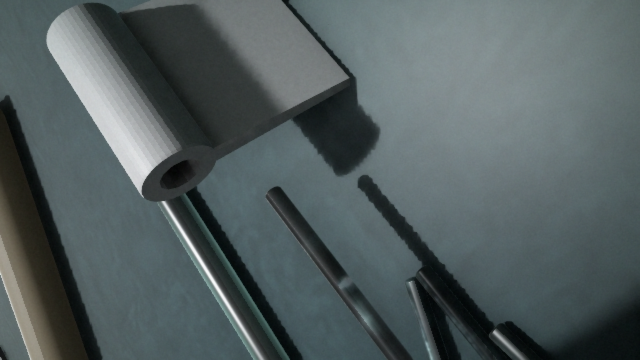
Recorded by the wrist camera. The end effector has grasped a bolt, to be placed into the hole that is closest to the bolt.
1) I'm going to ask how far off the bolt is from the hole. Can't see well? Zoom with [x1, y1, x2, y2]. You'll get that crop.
[90, 0, 380, 290]
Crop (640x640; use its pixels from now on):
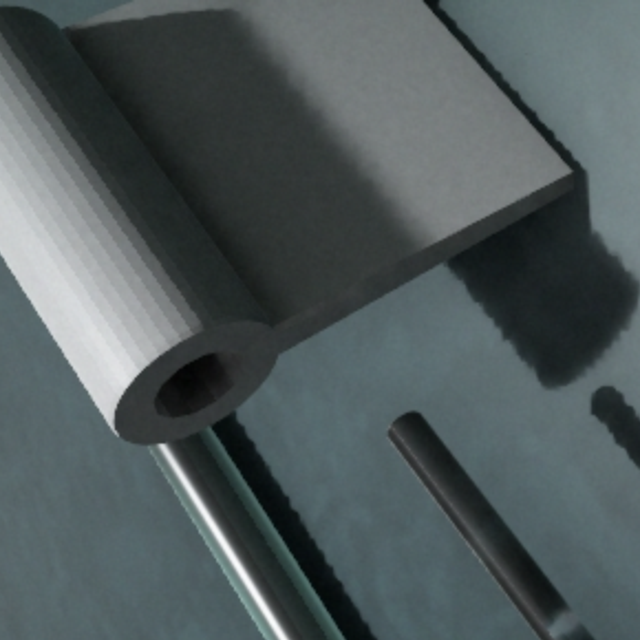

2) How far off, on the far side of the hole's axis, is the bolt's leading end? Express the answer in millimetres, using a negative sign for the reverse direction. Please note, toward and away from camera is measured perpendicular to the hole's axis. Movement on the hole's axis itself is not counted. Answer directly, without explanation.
12

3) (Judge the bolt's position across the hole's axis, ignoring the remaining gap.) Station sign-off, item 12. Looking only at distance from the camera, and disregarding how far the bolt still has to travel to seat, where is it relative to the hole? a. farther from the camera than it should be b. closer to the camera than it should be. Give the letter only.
a
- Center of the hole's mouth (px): (199, 384)
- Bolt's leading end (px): (401, 421)
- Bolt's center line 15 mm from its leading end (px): (485, 531)
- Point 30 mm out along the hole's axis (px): (368, 634)
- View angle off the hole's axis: 62°
